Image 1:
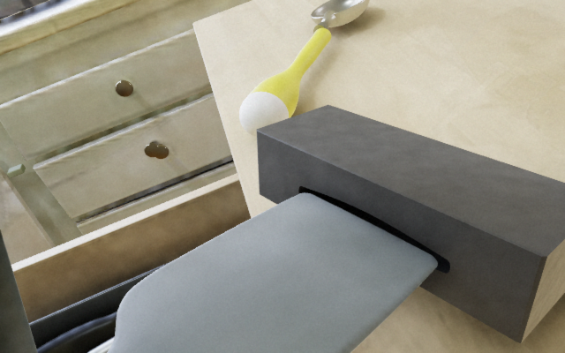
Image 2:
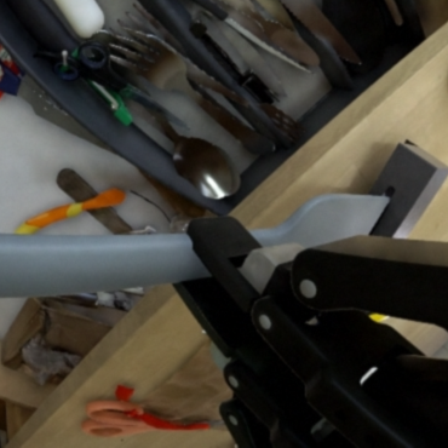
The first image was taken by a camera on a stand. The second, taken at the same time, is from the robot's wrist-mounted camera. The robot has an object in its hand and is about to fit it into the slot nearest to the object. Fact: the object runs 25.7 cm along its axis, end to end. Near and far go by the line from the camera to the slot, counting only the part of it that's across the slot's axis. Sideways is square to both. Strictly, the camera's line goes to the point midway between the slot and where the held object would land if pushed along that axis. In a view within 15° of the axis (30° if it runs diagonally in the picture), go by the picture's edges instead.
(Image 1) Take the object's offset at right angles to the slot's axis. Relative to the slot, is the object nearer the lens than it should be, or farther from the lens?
Nearer
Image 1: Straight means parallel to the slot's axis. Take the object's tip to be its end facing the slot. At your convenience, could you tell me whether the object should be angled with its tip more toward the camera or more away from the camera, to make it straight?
Away
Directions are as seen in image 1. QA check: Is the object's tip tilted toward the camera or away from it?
The tip is tilted 4.0° toward the camera.
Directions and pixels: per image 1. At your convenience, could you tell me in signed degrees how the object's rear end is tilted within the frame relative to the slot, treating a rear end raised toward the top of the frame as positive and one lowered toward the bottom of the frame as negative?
-4.1°
